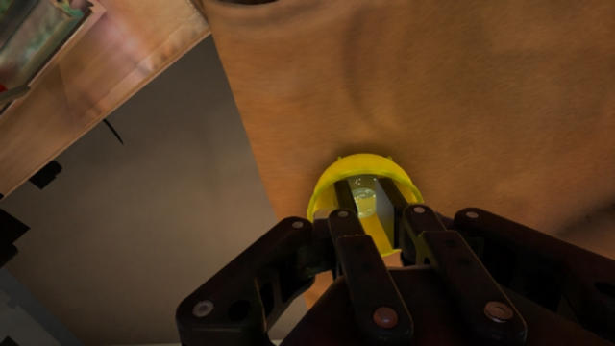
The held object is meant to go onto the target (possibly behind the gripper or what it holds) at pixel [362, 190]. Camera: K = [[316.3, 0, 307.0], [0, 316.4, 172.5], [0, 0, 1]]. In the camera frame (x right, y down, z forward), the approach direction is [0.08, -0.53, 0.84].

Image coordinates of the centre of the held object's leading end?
(360, 200)

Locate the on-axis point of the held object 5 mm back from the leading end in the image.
(361, 206)

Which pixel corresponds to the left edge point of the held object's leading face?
(342, 203)

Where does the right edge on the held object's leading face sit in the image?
(378, 197)

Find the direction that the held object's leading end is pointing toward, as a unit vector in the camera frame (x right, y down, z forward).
[-0.05, -0.59, 0.80]

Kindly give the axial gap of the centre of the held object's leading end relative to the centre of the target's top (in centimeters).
0.6 cm

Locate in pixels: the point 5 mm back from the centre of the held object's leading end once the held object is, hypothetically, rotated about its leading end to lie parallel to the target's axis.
(360, 205)

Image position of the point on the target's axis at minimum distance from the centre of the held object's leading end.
(362, 196)

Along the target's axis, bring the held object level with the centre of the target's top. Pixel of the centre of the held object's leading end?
(359, 194)

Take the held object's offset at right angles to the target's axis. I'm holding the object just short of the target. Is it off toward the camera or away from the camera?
It's off away from the camera.

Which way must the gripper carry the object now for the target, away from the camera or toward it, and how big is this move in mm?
Toward the camera, 3 mm.

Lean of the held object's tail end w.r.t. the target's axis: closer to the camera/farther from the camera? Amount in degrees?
Farther, 5.2°

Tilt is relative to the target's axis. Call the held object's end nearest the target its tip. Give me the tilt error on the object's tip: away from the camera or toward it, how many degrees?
Toward the camera, 5.2°

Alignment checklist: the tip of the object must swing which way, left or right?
right

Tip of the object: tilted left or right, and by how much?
Left by 6.6°

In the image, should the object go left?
No

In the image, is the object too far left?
Yes
